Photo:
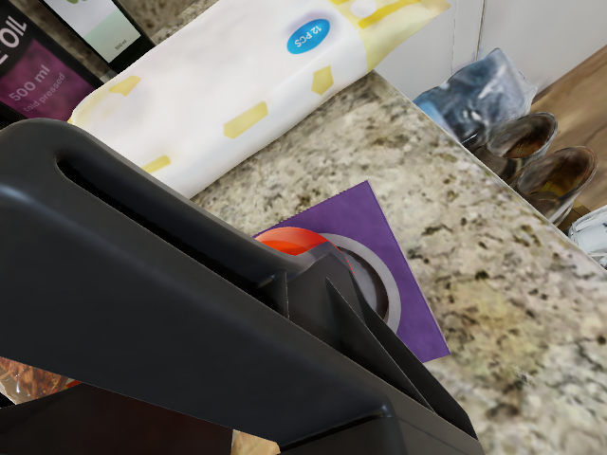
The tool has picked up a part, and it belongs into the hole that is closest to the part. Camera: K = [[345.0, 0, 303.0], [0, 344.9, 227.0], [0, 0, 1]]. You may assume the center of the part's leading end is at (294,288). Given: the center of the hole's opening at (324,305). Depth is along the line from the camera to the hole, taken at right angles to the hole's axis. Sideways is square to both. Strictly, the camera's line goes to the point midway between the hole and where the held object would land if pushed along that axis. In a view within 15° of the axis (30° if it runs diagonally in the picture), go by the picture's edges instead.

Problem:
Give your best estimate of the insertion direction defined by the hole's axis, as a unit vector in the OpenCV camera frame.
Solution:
[0.22, -0.17, 0.96]
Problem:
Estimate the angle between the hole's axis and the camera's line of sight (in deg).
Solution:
24
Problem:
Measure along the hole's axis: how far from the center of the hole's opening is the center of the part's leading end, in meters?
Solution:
0.0049 m
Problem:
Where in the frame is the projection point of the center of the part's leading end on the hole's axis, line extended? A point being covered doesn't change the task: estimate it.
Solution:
(322,309)
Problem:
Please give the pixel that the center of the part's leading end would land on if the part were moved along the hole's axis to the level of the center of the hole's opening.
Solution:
(296,284)
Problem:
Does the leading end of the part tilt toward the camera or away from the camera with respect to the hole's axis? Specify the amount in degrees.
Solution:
4° toward
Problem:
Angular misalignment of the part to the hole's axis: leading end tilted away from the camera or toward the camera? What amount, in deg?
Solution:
4° toward
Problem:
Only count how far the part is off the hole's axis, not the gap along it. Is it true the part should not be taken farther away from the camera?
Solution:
No
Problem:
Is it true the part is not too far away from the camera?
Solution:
Yes
